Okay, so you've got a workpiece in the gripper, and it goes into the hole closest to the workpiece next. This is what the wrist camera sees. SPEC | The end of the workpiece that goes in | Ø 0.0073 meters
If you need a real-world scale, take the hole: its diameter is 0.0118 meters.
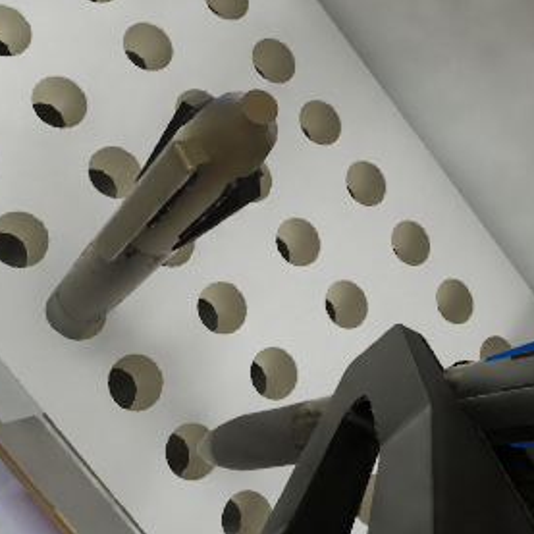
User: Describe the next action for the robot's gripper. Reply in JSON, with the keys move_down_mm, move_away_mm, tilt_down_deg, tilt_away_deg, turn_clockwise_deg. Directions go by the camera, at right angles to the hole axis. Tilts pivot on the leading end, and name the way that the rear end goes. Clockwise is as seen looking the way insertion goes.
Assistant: {"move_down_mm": 0.0, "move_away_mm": -2.0, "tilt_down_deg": -1, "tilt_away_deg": -1, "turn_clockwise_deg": 0}
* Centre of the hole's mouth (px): (192, 451)
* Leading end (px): (202, 450)
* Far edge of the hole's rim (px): (219, 446)
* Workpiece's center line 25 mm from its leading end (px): (254, 441)
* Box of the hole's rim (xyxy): [165, 422, 219, 480]
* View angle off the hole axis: 22 deg
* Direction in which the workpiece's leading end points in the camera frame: [-0.56, 0.25, 0.79]
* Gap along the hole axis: 0.2 mm
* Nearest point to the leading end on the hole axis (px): (192, 451)
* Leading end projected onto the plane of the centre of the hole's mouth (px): (201, 450)
